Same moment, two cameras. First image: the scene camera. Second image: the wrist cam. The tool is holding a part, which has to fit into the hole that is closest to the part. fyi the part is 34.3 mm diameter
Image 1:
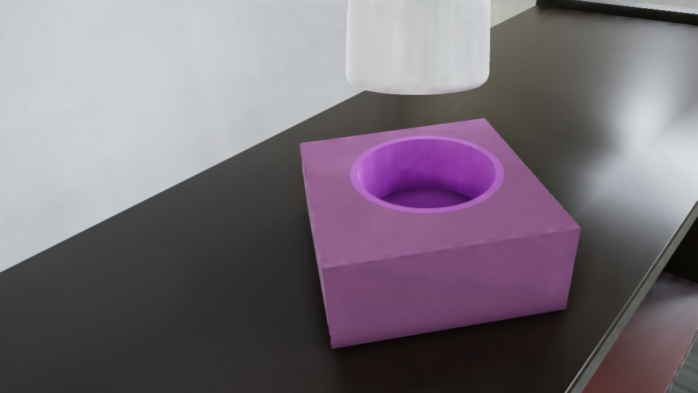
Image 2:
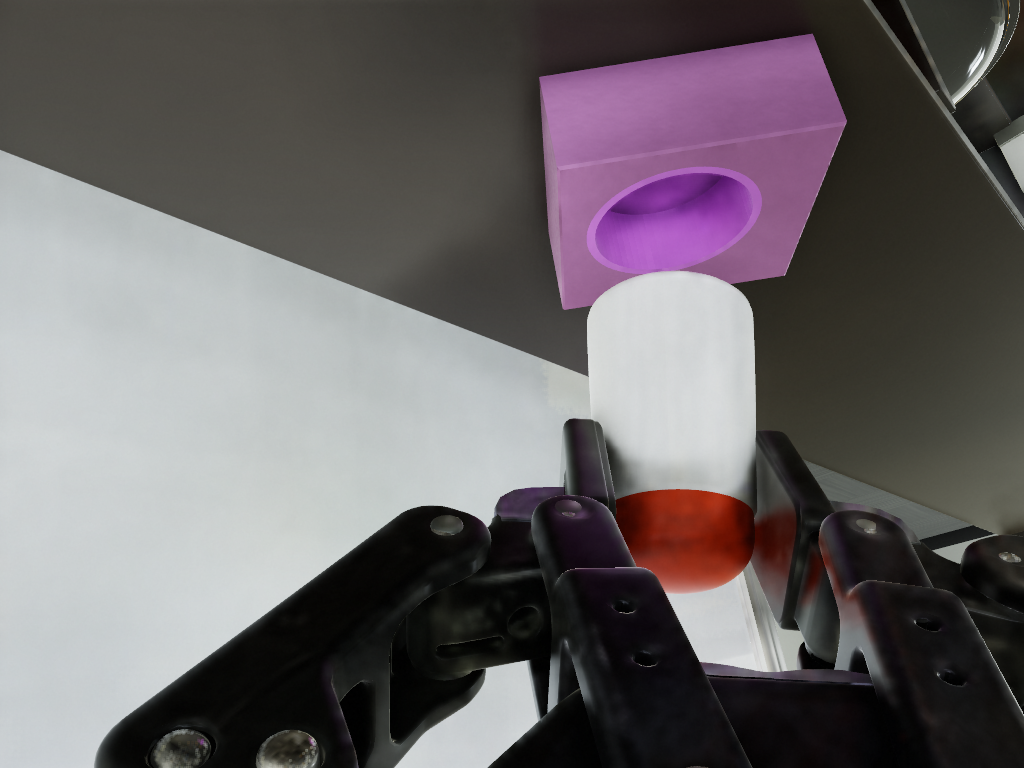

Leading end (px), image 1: (416, 82)
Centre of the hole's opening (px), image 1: (425, 170)
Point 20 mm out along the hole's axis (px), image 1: (425, 97)
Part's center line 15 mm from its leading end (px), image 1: (417, 18)
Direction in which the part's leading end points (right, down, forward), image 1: [0.02, 0.93, 0.36]
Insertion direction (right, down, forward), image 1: [0.07, 0.84, 0.54]
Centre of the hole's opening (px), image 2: (673, 225)
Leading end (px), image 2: (668, 314)
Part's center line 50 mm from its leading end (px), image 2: (676, 541)
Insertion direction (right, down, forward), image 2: [-0.13, -0.90, 0.42]
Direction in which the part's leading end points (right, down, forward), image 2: [0.06, -0.87, 0.48]
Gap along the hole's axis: 21.6 mm
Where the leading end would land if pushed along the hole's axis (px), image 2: (647, 231)
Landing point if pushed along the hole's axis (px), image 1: (416, 160)
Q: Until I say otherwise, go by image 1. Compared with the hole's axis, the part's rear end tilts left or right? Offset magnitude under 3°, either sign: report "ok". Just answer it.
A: ok
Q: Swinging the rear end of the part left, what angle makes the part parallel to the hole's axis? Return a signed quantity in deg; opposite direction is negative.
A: 1
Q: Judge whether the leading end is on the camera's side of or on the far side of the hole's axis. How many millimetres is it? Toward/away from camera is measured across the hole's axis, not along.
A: Far side, 5.2 mm
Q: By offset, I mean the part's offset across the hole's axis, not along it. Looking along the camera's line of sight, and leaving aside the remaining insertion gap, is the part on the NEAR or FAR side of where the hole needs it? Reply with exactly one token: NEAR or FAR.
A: FAR
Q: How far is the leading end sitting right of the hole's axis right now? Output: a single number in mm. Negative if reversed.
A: -2.3
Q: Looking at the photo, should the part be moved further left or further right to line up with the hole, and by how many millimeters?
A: Further right, 2.3 mm
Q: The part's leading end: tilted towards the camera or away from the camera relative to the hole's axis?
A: Towards
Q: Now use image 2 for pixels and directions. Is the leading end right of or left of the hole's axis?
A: Left
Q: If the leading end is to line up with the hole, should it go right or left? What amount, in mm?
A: Right, 5.7 mm
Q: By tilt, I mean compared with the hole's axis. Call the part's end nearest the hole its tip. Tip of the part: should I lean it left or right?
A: Left.
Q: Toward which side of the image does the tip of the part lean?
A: Right
